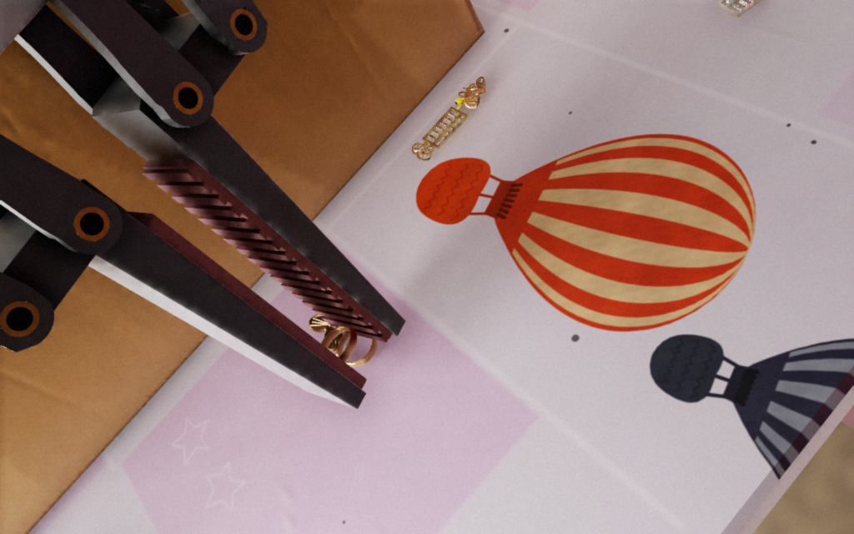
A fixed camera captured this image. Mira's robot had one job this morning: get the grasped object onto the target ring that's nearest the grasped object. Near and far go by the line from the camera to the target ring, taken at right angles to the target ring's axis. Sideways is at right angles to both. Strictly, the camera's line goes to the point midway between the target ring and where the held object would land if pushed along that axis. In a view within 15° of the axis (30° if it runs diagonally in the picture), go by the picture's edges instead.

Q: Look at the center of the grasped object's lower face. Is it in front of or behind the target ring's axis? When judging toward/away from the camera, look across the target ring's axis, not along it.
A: in front
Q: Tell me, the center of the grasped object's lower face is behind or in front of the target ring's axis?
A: in front
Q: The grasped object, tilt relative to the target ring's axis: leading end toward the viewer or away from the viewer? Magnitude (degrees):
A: toward, 16°
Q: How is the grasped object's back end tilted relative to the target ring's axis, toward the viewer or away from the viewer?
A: away
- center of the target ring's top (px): (354, 345)
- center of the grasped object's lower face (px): (340, 347)
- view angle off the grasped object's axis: 56°
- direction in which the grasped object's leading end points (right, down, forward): [0.59, 0.57, 0.57]
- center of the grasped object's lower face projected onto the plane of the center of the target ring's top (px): (360, 363)
